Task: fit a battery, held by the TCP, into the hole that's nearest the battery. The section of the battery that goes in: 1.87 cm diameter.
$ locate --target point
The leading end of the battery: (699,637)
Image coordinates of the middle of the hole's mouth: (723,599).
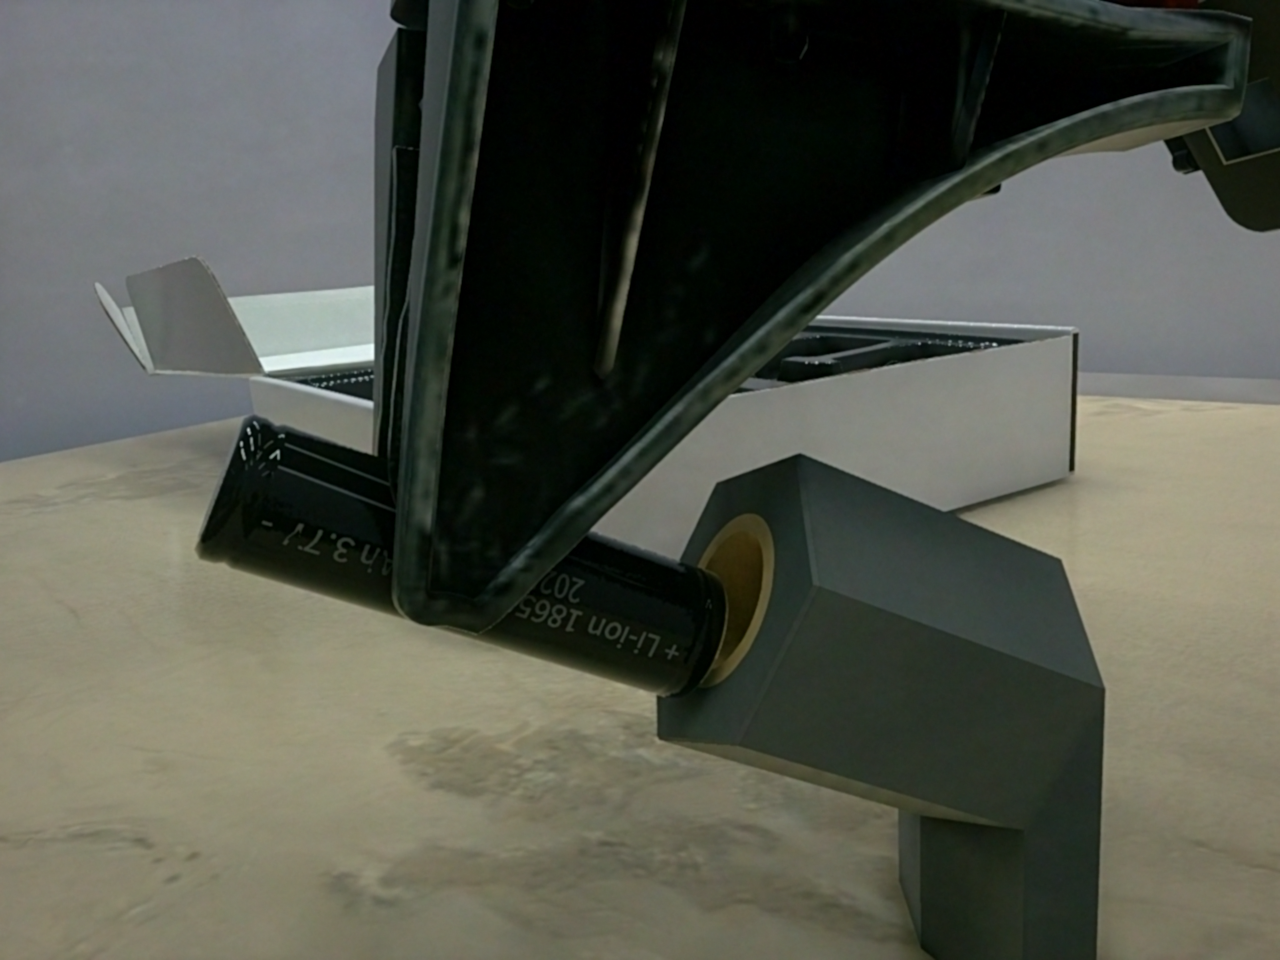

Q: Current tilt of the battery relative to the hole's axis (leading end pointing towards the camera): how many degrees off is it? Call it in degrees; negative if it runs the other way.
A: -0.6

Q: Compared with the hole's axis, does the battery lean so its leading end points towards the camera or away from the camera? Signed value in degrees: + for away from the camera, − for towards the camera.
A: 0.6

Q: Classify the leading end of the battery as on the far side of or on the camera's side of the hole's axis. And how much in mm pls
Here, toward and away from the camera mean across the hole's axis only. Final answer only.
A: far side, 1.5 mm

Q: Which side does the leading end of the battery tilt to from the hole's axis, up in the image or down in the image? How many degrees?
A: down, 0.3°
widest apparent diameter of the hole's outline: 145 px
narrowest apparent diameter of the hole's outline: 64 px
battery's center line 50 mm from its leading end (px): (354,522)
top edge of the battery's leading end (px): (720,575)
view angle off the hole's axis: 64.0°
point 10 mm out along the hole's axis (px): (661,577)
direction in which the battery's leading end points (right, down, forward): [0.87, 0.33, 0.35]
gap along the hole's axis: 1.0 mm
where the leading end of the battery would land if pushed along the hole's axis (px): (705,639)
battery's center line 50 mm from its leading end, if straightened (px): (353,524)
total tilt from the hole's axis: 0.7°
